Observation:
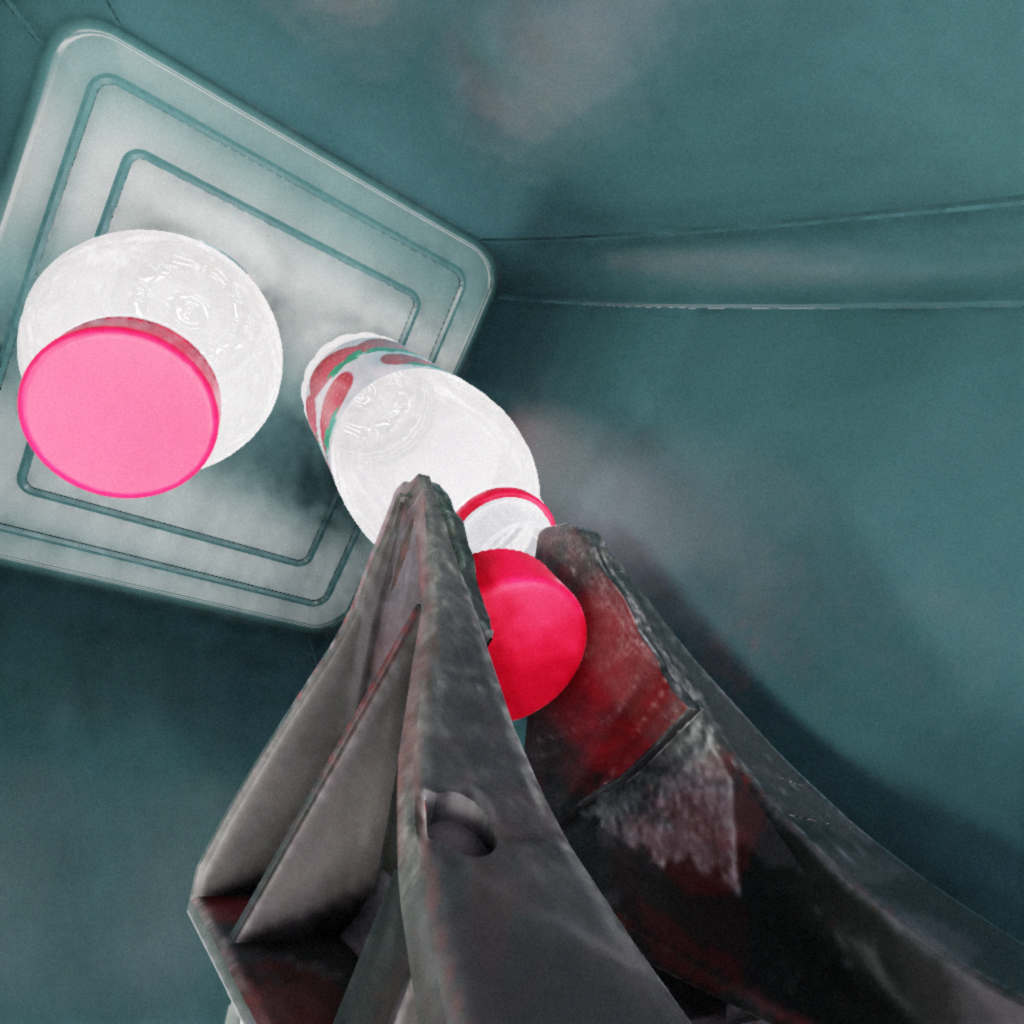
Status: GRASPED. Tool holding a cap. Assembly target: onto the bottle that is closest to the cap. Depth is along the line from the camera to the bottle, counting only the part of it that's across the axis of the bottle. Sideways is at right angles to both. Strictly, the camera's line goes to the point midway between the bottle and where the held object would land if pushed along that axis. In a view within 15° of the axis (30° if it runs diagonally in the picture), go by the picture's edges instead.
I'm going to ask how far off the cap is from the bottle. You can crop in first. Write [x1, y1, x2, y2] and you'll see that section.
[280, 420, 720, 860]
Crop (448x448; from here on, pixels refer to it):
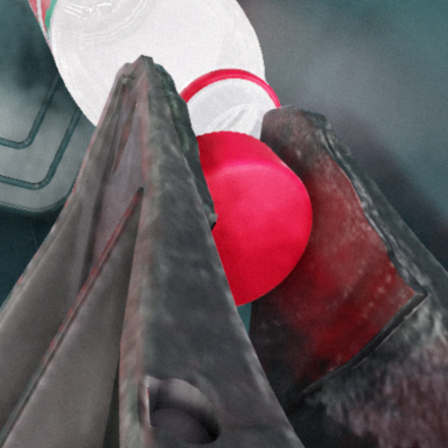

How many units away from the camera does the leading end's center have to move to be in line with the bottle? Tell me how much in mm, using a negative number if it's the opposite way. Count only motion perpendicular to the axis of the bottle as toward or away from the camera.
12

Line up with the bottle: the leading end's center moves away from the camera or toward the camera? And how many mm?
away, 12 mm

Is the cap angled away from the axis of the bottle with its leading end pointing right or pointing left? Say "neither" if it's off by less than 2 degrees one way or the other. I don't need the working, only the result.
neither
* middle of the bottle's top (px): [245, 151]
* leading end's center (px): [213, 204]
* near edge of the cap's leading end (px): [167, 151]
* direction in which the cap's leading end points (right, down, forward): [-0.38, -0.33, 0.86]
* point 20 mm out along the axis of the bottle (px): [281, 190]
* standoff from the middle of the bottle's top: 24 mm
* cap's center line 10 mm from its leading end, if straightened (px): [231, 230]
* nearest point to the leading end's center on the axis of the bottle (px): [290, 199]
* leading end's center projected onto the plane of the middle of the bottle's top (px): [177, 152]
